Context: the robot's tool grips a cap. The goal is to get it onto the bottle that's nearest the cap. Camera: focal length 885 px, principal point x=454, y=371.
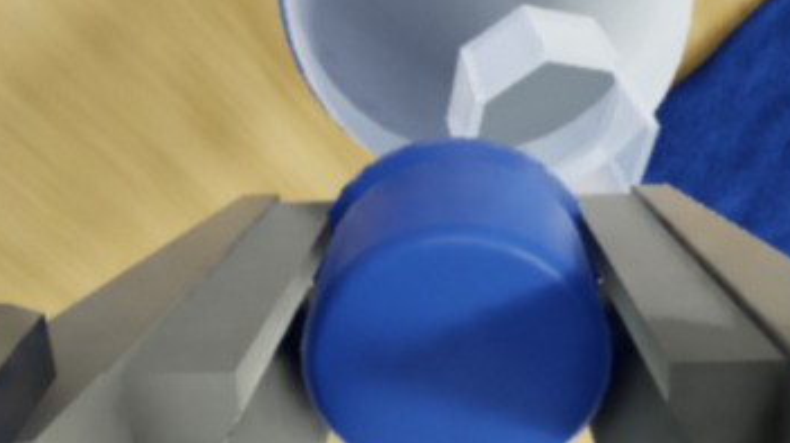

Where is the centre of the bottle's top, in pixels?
x=558, y=149
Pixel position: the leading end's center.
x=456, y=276
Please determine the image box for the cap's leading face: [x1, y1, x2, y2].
[315, 137, 596, 394]
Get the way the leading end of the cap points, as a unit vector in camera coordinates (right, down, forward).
[0.00, -0.52, 0.85]
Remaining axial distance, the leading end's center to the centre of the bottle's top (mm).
22.4 mm
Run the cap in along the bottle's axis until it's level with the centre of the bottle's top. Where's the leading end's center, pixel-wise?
x=441, y=191
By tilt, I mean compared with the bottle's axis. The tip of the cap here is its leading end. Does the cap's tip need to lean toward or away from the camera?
It needs to lean toward the camera.
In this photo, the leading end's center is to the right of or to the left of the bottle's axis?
Left
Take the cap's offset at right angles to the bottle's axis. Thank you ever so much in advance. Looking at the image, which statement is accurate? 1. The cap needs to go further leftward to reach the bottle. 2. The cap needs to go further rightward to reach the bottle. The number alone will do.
2
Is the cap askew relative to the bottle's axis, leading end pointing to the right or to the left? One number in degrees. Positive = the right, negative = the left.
3
